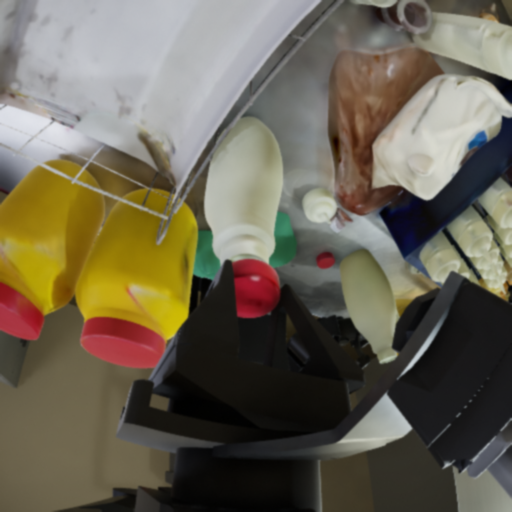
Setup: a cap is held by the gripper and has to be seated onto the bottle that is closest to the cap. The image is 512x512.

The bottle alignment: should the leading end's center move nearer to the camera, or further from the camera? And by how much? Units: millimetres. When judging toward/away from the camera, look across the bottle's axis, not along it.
further, 4.2 mm

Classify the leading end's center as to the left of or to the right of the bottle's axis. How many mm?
right, 2.2 mm

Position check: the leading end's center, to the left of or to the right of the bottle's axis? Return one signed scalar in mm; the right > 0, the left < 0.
2.2

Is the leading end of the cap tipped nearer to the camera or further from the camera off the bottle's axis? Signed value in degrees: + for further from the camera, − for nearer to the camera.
12.4

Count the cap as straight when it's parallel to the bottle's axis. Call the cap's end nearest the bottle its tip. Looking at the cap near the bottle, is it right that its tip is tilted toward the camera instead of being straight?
No
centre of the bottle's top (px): [244, 270]
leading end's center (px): [248, 283]
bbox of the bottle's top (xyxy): [220, 254, 269, 284]
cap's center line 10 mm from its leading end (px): [249, 293]
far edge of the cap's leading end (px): [249, 304]
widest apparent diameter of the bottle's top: 49 px
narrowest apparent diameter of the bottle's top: 31 px
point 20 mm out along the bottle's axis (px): [246, 295]
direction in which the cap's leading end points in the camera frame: [-0.03, -0.58, 0.81]
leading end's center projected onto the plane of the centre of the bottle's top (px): [247, 266]
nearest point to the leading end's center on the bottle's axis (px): [245, 287]
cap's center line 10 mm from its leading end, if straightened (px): [249, 296]
